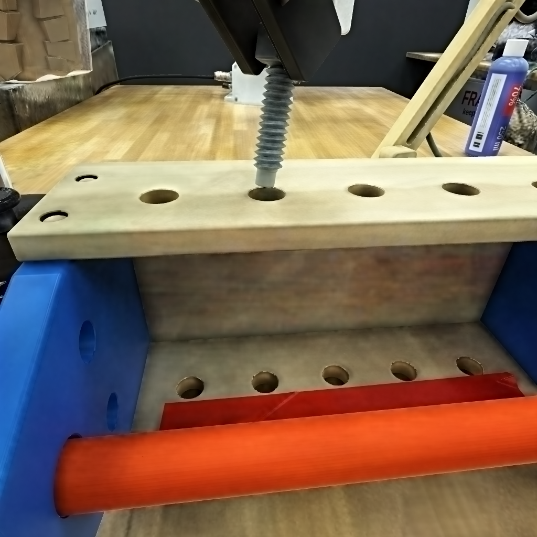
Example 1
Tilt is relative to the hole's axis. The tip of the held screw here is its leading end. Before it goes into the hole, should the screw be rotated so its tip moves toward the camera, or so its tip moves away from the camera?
It should be rotated so its tip moves away from the camera.

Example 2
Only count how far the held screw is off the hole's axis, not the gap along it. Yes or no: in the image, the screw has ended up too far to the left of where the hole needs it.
Yes

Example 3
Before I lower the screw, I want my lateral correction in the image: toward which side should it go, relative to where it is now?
The right.

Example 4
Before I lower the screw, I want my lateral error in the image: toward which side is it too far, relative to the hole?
The left.

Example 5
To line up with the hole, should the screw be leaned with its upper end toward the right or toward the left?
Its upper end should be leaned toward the left.

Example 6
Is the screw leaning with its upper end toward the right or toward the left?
Its upper end is leaning toward the right.
